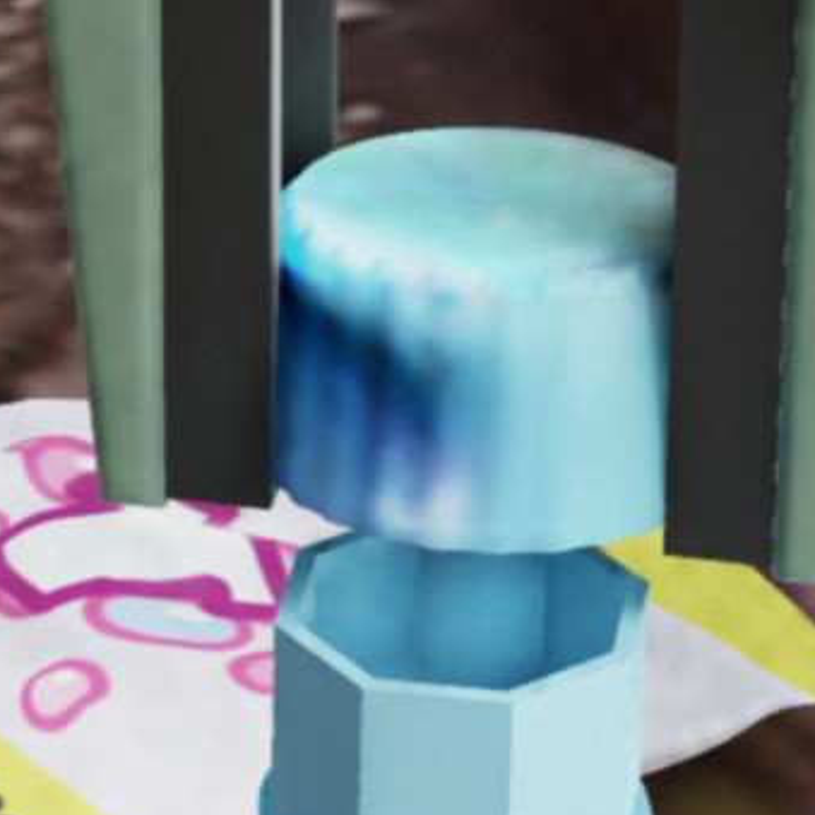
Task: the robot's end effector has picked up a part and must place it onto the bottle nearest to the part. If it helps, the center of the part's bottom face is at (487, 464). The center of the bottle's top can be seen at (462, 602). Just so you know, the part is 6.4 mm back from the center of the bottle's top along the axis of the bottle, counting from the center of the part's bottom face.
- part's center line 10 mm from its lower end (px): (493, 330)
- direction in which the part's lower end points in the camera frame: [-0.02, 0.92, 0.40]
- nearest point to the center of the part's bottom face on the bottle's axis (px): (464, 522)
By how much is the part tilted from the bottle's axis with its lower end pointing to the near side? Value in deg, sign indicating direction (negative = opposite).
7
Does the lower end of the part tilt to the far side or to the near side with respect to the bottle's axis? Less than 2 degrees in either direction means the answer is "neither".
near side
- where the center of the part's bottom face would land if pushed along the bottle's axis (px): (484, 543)
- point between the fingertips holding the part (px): (495, 445)
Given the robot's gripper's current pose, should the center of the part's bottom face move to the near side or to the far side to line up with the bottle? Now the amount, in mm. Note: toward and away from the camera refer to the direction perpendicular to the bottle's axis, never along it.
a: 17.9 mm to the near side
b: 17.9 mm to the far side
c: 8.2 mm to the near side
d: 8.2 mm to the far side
c
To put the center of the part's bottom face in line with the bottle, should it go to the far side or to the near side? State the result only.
near side
